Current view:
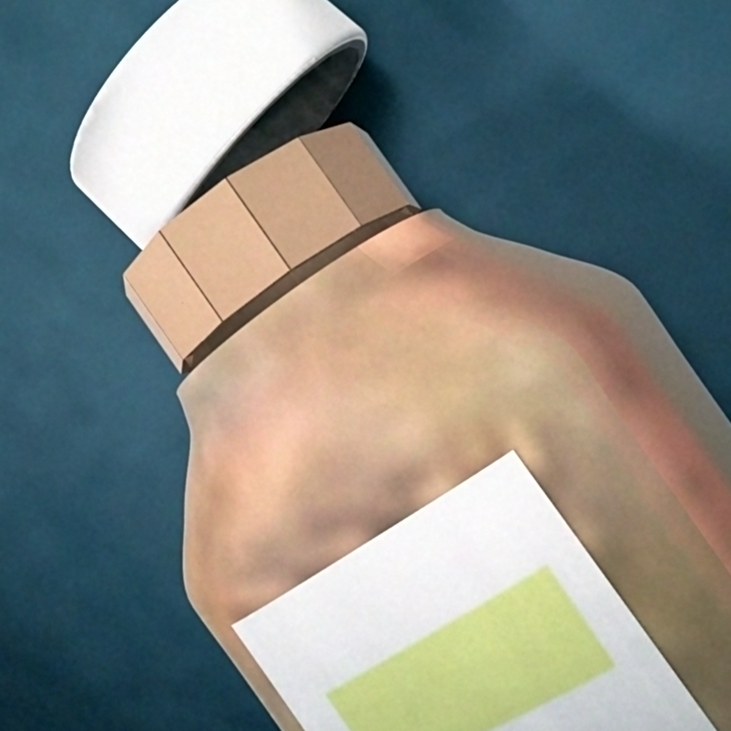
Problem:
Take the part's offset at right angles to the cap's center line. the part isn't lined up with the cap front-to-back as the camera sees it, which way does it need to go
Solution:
back, away from the camera

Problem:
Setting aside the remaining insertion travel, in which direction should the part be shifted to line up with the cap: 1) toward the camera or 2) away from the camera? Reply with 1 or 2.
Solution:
2

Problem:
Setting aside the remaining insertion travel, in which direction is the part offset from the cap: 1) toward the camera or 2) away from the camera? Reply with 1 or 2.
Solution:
1

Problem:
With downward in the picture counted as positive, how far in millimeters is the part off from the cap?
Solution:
+7.3 mm

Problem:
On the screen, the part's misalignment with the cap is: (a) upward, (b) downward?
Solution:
(b) downward

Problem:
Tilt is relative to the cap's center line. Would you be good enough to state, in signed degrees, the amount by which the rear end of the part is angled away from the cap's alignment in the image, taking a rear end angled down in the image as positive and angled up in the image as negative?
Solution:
+12°

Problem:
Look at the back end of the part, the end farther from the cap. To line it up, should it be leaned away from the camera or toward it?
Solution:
Away
